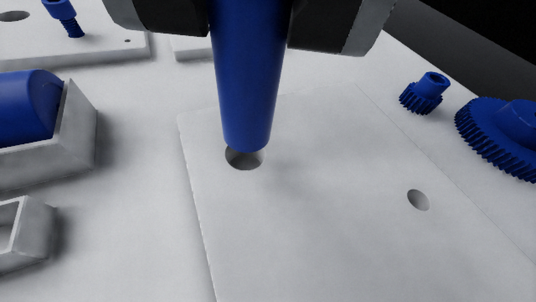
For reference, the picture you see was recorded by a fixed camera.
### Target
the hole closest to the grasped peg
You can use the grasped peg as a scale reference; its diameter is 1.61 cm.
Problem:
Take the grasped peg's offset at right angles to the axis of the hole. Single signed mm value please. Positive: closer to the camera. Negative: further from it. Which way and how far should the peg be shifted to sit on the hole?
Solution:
-3.3

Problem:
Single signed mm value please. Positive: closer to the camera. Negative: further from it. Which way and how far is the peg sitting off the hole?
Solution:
3.3
